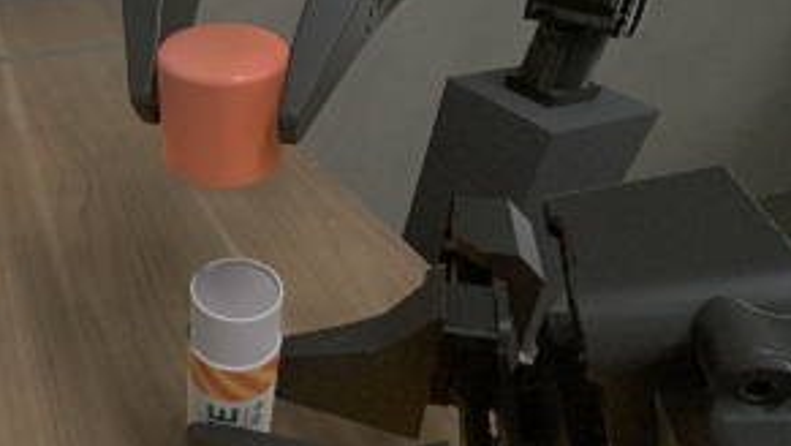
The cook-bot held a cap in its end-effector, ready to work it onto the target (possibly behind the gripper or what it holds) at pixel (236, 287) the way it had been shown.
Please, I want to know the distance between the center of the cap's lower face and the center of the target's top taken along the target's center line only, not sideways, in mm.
36.9
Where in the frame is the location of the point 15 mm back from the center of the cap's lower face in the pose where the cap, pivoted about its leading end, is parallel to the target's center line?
[224, 89]
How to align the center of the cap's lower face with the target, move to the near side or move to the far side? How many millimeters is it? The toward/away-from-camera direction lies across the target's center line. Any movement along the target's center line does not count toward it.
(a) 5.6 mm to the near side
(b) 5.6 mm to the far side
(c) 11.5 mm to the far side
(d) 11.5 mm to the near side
a
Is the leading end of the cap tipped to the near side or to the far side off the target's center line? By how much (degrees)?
6° to the far side
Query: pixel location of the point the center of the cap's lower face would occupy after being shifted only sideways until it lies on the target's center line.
[243, 165]
